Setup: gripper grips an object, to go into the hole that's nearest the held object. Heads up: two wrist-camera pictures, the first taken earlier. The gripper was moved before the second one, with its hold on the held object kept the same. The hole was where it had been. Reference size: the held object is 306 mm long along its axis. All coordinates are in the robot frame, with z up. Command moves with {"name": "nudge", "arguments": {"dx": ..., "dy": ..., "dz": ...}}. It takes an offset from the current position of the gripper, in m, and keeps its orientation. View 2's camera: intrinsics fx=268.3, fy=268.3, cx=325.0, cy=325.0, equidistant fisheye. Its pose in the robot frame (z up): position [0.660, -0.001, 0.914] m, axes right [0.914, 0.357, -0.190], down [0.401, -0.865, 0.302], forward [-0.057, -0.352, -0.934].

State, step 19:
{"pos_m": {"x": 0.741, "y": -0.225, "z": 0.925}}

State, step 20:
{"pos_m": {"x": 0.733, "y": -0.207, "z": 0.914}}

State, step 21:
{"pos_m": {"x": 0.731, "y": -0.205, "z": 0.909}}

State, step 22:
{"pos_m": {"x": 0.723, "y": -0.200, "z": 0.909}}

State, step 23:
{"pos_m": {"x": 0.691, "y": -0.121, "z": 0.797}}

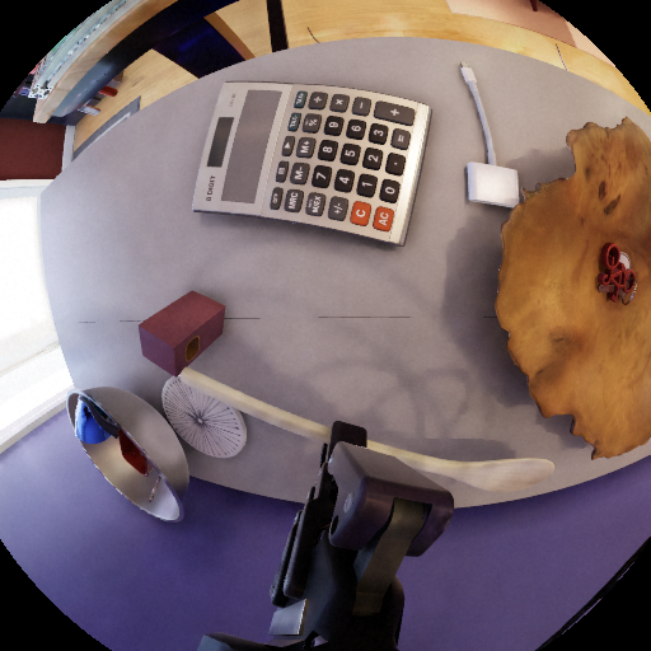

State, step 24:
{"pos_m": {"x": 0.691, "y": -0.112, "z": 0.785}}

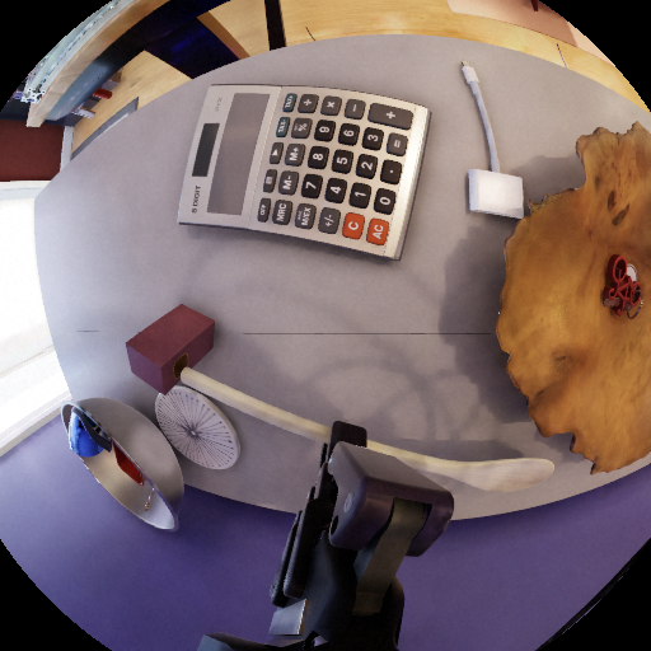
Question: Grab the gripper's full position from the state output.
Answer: {"x": 0.691, "y": -0.112, "z": 0.785}
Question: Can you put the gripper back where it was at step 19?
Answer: {"name": "nudge", "arguments": {"dx": 0.050, "dy": -0.113, "dz": 0.140}}
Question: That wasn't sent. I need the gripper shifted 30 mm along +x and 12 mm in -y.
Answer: {"name": "nudge", "arguments": {"dx": 0.030, "dy": -0.012, "dz": 0.000}}
